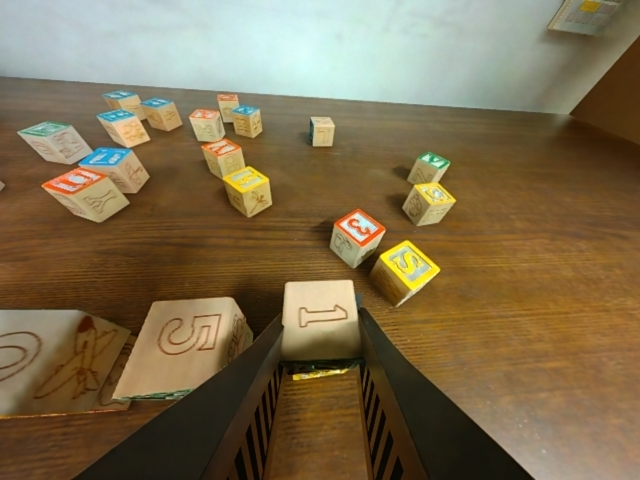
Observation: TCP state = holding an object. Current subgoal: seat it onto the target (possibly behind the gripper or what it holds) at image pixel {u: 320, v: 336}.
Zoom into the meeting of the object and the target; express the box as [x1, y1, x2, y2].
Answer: [250, 280, 380, 410]
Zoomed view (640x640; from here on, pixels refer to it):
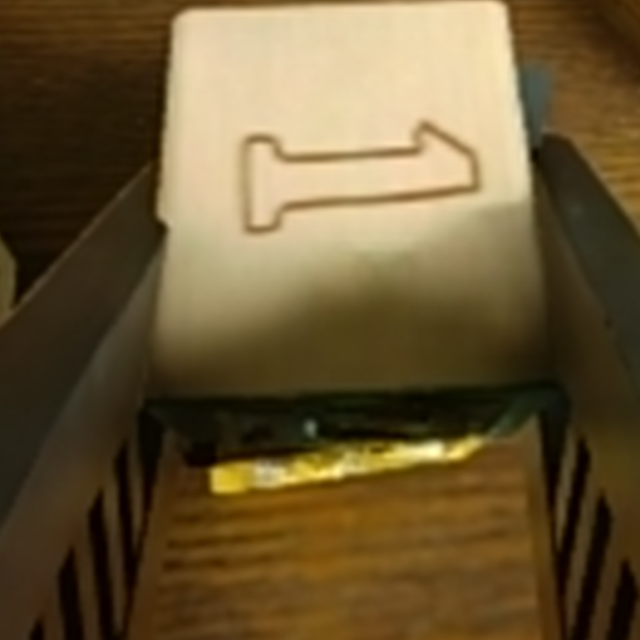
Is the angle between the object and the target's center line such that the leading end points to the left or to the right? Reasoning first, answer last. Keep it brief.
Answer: Leading end at (348, 270)
20 mm back along its center line: (346, 211)
If it were straight, that would be at (369, 210)
The difference has a component of 23.2 px to the left
At about 11.58 px/mm, that's 23.2 / 11.58 = 2.0 mm
Its top leans asin(2.0 / 20) = 6° that way, so its leading end points to the right
Answer: Right
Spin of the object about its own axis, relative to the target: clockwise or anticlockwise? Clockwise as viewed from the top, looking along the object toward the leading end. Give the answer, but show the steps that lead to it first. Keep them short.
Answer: Across its leading end, its midline runs from (205, 276) to (492, 265)
Matched to the target, that would run from (204, 291) to (489, 250)
So it's rolled about 6° clockwise
Answer: Clockwise
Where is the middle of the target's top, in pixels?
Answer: (347, 277)
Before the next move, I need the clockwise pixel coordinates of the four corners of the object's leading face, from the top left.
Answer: (212, 131), (475, 120), (513, 439), (195, 452)
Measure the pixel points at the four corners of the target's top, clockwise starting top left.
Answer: (198, 148), (457, 123), (519, 424), (210, 470)
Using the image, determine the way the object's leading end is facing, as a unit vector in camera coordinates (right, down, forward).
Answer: [0.01, 0.63, 0.78]
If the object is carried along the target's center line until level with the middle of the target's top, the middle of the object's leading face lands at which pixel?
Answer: (346, 279)
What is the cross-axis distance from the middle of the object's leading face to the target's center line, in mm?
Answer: 0.2 mm
